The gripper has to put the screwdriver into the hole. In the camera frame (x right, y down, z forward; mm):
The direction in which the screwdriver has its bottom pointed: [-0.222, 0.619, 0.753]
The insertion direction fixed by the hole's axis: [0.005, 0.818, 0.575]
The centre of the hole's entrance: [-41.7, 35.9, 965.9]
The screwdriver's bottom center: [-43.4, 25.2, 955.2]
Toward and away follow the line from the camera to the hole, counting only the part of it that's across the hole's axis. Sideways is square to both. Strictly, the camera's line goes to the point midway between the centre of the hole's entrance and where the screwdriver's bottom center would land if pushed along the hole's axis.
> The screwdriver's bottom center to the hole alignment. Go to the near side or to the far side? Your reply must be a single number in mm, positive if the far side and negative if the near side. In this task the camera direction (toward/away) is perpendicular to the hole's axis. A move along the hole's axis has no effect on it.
+2.5
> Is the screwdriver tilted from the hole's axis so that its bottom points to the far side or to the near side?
far side
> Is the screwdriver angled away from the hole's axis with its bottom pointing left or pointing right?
left
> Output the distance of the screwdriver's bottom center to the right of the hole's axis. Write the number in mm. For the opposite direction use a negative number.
-1.8
